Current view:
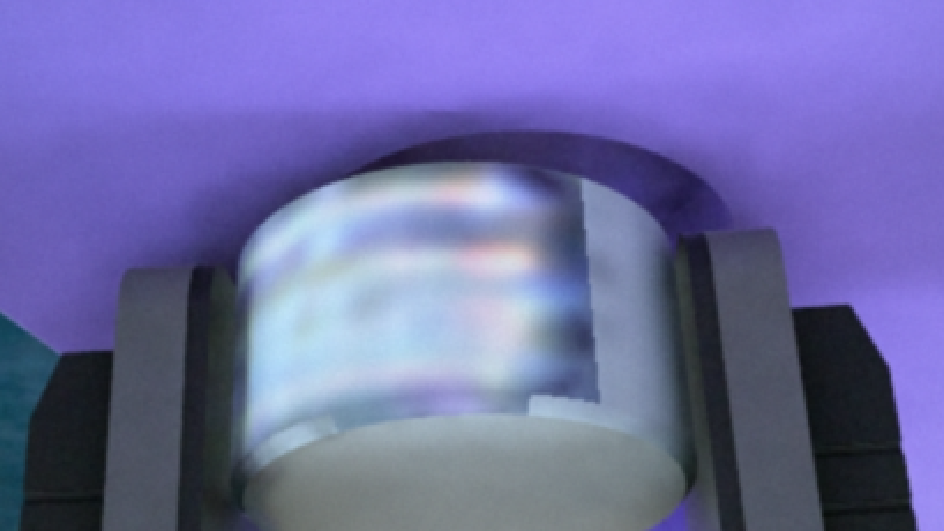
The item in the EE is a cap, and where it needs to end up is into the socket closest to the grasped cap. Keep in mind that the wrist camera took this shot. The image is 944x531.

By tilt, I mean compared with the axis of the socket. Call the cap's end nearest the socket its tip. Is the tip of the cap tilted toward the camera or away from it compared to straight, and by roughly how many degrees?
Toward the camera, 2°
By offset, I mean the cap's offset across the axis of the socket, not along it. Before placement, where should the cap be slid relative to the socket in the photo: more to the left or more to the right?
It should be slid more to the right.
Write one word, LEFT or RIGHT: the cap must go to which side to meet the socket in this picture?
RIGHT
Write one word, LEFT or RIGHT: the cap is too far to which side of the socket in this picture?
LEFT
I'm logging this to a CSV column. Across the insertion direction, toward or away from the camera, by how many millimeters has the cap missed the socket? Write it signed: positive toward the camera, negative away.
4.1
